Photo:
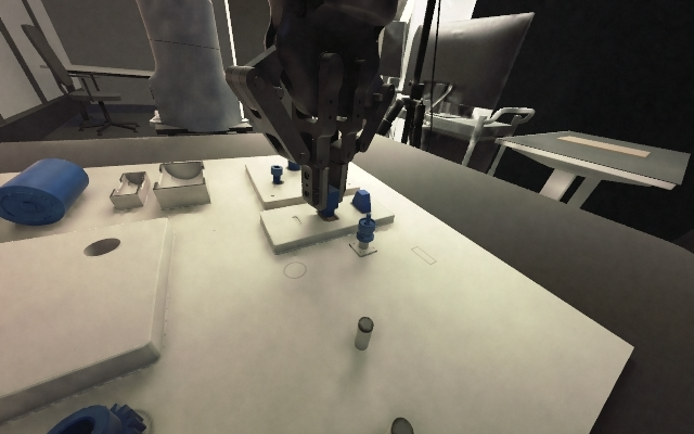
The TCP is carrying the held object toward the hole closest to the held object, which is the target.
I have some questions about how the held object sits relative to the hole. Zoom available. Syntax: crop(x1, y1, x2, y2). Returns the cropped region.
crop(280, 160, 390, 270)
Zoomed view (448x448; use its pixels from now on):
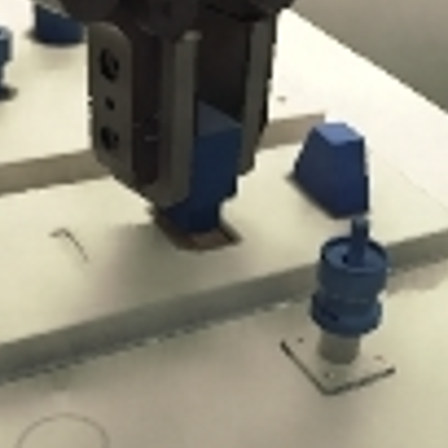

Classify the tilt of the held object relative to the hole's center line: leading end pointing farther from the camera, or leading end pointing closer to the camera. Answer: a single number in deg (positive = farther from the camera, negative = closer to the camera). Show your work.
Leading end at (184, 217)
10 mm back along its center line: (186, 178)
If it were straight, that would be at (186, 178)
The difference has a component of 0.3 px farther from the camera
At about 2.23 px/mm, that's 0.3 / 2.23 = 0.1 mm
Its tail end leans asin(0.1 / 10) = 1° that way, so its leading end points closer to the camera
Answer: -1

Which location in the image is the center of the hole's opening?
(190, 222)

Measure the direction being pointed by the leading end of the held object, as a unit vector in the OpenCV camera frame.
[-0.09, 0.85, 0.53]

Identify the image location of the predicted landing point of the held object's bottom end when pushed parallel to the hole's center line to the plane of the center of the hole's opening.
(184, 219)

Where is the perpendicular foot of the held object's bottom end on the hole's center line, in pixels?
(191, 220)
